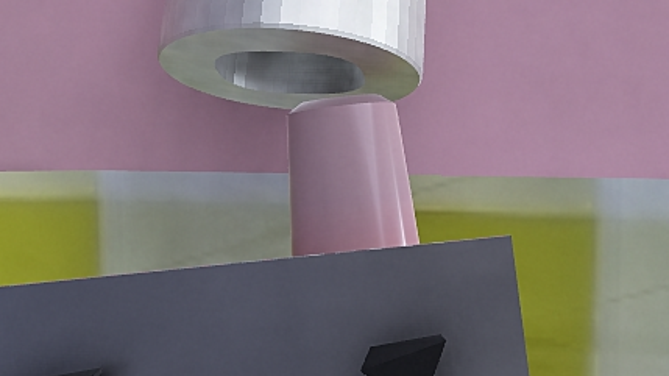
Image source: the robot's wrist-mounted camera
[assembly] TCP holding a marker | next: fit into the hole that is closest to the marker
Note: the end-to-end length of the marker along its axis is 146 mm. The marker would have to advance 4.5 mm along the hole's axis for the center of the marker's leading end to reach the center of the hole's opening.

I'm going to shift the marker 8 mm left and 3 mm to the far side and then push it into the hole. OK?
Not yet. Tilt the marker's back end 10° left and 9° to the near side, pivoting on its leading end. Then make that move, and guide it straight in.
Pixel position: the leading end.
(340, 100)
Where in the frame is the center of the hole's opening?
(290, 73)
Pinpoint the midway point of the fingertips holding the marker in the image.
(368, 350)
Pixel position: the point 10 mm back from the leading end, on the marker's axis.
(347, 169)
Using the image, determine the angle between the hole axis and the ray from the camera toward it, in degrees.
72
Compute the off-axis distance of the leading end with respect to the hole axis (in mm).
8
